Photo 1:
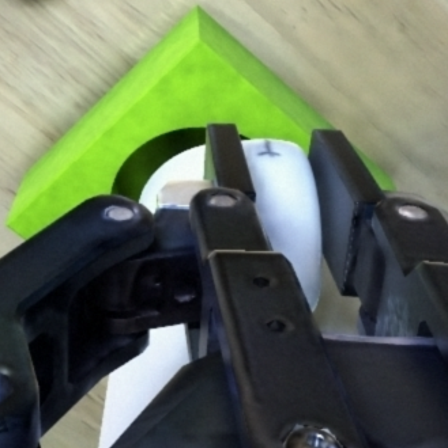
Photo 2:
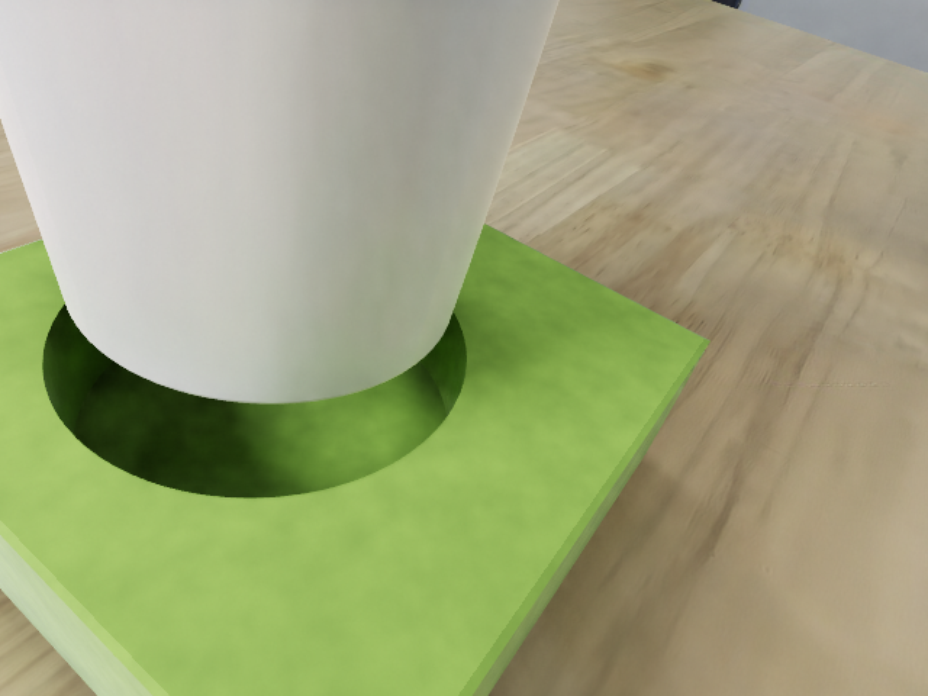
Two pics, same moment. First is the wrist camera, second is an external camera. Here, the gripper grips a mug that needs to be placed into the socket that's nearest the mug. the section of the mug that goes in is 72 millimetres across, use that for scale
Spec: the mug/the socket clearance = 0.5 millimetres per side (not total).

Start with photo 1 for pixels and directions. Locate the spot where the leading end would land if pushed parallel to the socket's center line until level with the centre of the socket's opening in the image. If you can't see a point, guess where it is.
(224, 207)
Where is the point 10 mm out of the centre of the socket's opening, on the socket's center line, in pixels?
(201, 222)
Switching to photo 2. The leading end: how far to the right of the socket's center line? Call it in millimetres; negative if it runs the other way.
+0.5
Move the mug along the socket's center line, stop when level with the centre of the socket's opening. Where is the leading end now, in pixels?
(274, 301)
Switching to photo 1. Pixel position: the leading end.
(225, 215)
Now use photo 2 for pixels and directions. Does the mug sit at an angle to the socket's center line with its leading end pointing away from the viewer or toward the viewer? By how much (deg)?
toward, 1.4°
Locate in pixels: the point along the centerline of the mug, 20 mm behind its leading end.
(276, 183)
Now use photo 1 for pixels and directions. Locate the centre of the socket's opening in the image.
(200, 207)
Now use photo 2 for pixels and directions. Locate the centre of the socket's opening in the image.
(272, 332)
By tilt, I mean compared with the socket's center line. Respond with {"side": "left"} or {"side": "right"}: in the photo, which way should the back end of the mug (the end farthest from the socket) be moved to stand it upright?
{"side": "left"}
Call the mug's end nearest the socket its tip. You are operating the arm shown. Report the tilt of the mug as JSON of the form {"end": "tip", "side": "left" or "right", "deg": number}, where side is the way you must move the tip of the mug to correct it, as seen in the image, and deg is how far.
{"end": "tip", "side": "right", "deg": 2.0}
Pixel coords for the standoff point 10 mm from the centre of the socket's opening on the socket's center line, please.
(271, 289)
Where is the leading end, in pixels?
(274, 279)
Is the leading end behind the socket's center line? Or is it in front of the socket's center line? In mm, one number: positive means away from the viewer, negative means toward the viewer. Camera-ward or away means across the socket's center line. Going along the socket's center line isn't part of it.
+9.3
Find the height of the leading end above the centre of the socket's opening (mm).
5.2 mm
